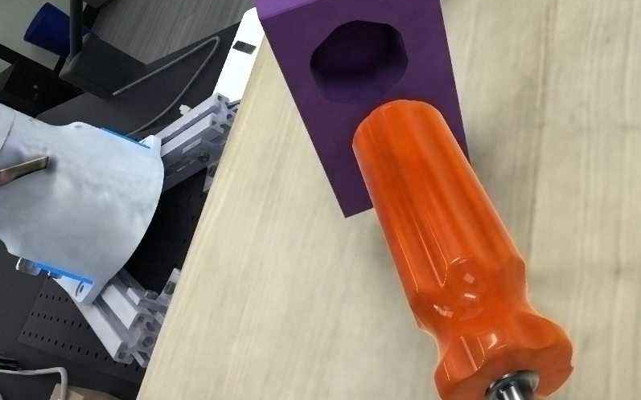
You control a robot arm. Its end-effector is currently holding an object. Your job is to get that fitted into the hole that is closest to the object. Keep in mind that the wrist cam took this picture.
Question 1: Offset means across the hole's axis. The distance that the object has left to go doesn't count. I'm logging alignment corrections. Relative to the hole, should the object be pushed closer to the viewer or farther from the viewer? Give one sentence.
It should be pushed closer to the viewer.
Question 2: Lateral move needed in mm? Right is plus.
-1.5 mm
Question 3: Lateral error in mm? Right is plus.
1.5 mm
